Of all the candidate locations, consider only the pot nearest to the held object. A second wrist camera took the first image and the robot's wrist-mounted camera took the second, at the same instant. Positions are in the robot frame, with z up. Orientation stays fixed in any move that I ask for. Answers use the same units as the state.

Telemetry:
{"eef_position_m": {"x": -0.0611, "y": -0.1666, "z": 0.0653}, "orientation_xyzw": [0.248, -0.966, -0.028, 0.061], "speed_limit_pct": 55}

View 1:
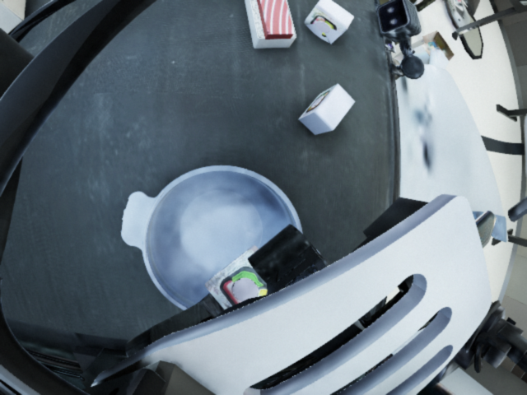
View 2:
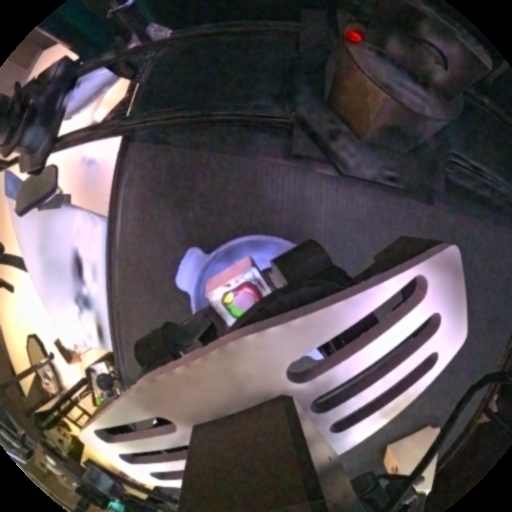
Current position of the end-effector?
{"x": -0.0611, "y": -0.1666, "z": 0.0653}
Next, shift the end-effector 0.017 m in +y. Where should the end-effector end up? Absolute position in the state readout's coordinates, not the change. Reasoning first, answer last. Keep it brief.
Now at {"x": -0.0611, "y": -0.1666, "z": 0.0653}
Move by {"x": 0.0000, "y": 0.0170, "z": 0.0000}
x: -0.0611 + 0.0000 = -0.0611
y: -0.1666 + 0.0170 = -0.1496
z: 0.0653 + 0.0000 = 0.0653
Final answer: {"x": -0.0611, "y": -0.1496, "z": 0.0653}
